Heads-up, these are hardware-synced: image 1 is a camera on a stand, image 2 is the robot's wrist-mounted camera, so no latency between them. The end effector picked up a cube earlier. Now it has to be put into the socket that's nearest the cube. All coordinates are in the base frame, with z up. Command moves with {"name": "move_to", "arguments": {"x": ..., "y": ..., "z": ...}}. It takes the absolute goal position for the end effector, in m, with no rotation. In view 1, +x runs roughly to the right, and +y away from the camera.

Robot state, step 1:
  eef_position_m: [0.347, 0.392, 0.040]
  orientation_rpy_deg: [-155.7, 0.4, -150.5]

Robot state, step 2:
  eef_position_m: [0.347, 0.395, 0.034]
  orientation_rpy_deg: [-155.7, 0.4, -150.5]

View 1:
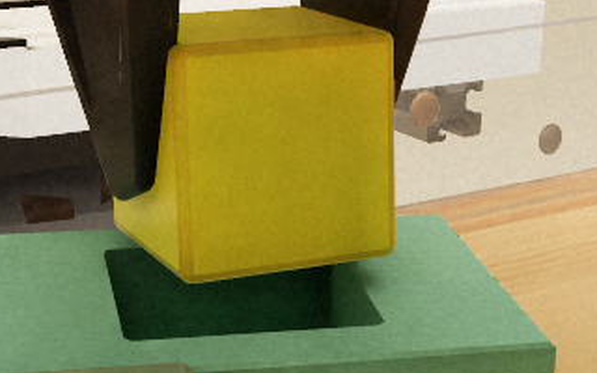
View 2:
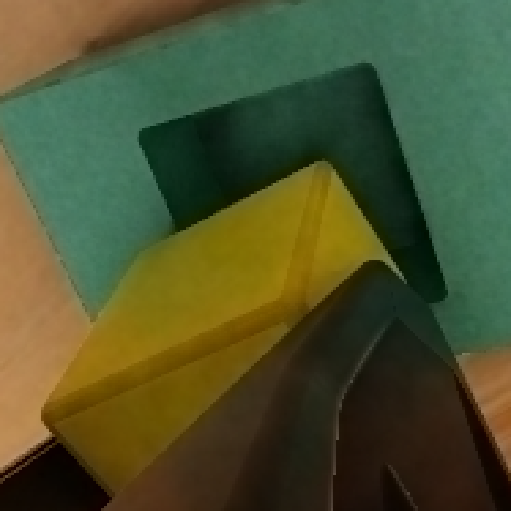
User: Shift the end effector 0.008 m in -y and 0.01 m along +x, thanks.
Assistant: {"name": "move_to", "arguments": {"x": 0.357, "y": 0.387, "z": 0.034}}
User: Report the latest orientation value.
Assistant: [-155.7, 0.4, -150.5]
